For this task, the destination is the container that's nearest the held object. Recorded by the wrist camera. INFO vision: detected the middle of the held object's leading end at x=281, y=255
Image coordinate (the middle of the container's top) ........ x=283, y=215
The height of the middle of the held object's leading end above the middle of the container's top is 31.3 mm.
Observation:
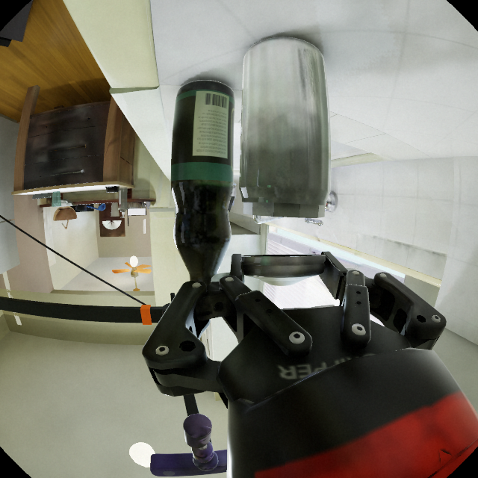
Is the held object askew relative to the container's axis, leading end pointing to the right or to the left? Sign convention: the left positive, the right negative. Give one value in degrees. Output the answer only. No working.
5
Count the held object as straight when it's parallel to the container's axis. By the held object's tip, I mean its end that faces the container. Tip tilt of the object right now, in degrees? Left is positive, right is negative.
+5°
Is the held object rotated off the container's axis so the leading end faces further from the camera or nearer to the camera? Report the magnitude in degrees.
13° further
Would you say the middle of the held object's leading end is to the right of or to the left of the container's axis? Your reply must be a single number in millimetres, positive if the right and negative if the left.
0.6
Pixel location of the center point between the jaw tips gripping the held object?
x=280, y=260
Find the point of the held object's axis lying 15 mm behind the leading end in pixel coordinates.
x=281, y=274
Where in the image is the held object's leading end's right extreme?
x=324, y=254
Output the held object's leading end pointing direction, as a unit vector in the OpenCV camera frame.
[-0.01, -1.00, 0.05]
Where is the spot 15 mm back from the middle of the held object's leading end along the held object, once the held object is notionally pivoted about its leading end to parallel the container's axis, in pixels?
x=280, y=273
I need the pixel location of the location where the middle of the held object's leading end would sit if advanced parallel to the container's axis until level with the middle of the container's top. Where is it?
x=284, y=215
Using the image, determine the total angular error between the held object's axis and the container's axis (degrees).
14
